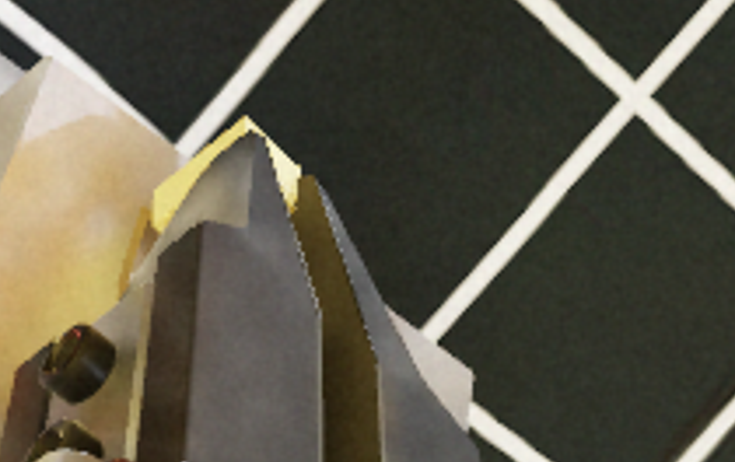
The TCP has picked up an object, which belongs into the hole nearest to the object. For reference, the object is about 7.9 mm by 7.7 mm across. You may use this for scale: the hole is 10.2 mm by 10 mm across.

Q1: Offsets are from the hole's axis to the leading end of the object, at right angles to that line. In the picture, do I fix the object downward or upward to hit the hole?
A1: Fix it downward in the picture.
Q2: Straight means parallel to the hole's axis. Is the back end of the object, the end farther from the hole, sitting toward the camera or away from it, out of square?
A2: Away from it
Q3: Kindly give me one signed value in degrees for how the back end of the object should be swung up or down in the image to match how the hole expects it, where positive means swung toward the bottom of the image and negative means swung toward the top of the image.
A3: +3°
